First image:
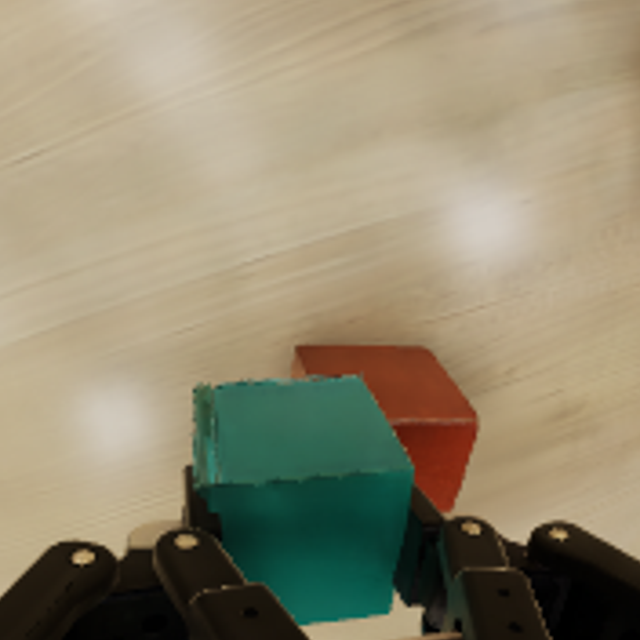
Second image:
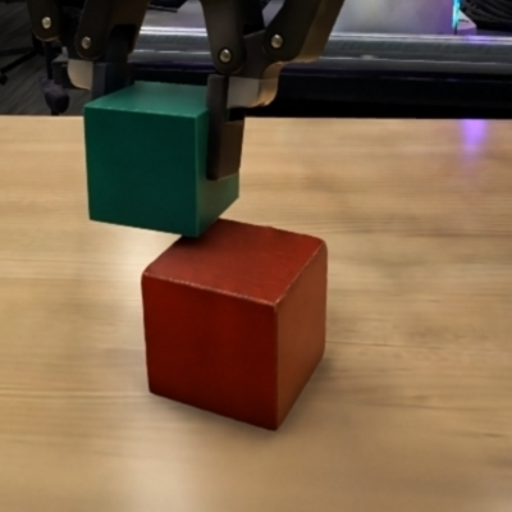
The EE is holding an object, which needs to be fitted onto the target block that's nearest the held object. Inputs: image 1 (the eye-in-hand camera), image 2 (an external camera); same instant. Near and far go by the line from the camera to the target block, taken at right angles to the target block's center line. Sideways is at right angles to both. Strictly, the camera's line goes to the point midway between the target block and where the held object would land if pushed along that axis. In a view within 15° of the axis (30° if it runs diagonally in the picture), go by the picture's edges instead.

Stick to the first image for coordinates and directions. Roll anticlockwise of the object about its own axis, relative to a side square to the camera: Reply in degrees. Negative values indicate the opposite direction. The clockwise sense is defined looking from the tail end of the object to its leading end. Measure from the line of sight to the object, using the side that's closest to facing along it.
-14
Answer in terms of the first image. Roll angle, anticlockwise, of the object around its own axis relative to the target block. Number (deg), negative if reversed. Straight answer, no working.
5
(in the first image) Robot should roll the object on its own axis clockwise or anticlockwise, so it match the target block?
clockwise
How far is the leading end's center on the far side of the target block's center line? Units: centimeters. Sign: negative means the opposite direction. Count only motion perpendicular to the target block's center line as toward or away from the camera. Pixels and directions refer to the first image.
-3.12
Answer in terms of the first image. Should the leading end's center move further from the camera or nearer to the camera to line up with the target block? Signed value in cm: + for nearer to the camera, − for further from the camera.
-3.12
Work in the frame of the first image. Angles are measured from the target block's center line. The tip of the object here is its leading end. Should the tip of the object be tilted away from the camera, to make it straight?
No
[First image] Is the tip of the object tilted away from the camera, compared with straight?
Yes
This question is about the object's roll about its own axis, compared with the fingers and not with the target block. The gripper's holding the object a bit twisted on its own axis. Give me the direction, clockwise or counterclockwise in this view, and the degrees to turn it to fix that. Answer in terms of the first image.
Clockwise, 5°
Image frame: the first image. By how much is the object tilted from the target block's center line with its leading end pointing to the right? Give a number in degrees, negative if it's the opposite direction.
-2
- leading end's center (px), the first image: (279,450)
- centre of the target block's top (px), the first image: (390,488)
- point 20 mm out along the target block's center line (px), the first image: (409,531)
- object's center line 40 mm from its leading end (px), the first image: (305,541)
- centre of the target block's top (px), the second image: (236,253)
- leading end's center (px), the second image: (166,209)
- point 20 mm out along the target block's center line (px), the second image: (236,202)
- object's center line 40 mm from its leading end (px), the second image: (165,109)
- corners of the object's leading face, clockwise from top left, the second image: (86,221), (139,183), (240,197), (198,239)
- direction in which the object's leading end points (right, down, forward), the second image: [0.01, 0.95, 0.31]
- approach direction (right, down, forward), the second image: [0.04, 0.93, 0.37]
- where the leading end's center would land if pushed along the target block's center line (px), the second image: (166,216)
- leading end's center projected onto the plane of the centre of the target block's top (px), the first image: (277,444)
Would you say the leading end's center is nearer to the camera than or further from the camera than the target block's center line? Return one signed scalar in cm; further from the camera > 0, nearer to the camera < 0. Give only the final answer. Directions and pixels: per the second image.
3.25
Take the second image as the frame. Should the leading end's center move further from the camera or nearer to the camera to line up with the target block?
nearer
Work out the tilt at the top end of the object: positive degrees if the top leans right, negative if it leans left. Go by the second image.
+2°
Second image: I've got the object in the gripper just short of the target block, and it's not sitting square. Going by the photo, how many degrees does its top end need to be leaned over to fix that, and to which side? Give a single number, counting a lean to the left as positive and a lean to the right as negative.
2°
